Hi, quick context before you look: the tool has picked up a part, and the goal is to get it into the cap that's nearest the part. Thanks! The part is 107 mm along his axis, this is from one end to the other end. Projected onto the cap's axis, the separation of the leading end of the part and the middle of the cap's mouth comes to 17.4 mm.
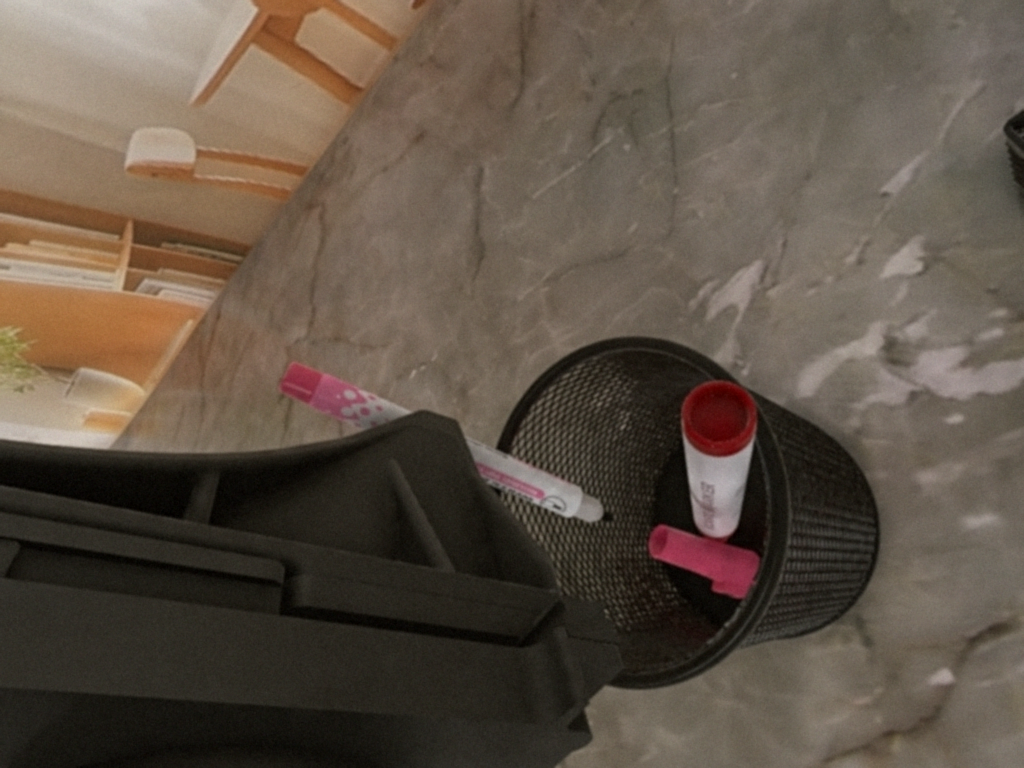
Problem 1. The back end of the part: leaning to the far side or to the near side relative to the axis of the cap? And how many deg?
Near side, 1°
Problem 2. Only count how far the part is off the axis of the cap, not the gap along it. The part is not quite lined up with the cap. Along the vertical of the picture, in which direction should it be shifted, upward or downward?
Downward
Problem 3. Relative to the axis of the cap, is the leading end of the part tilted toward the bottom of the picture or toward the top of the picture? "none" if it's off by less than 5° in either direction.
none
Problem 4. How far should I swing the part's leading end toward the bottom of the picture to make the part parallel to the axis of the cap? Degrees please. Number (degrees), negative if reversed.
-4
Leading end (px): (613, 519)
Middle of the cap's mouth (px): (658, 540)
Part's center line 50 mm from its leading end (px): (473, 458)
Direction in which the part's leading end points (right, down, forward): [0.86, 0.42, 0.28]
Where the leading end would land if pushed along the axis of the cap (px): (659, 536)
